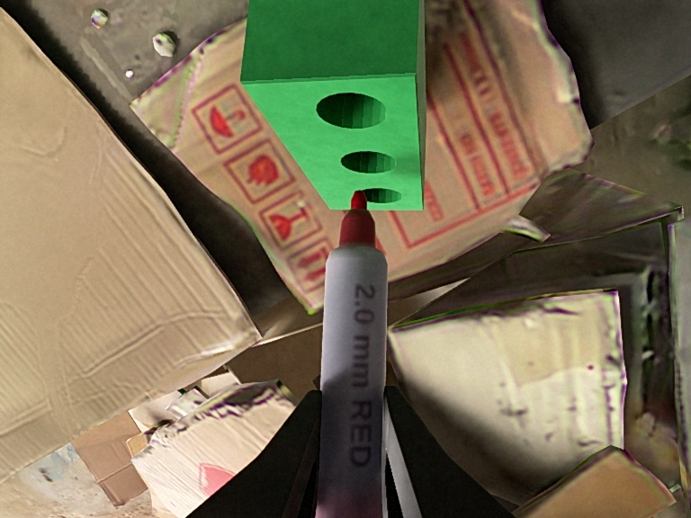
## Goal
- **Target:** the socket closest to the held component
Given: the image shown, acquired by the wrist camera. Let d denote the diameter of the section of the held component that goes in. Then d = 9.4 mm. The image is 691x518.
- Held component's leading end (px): (359, 189)
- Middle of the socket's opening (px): (368, 162)
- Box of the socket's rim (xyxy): [340, 151, 396, 173]
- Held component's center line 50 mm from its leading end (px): (353, 382)
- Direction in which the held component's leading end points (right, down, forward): [0.04, -0.98, 0.17]
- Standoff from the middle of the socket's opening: 7.8 mm
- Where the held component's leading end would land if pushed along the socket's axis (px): (361, 162)
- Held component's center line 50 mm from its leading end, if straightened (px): (347, 382)

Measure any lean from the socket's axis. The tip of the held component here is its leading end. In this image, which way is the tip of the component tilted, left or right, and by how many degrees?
Left, 2 degrees

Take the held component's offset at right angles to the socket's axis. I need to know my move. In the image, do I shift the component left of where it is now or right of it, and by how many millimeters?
Right of it, 2.0 mm

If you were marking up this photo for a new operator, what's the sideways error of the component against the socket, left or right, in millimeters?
Left, 2.0 mm

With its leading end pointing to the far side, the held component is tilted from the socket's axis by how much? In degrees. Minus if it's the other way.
-1
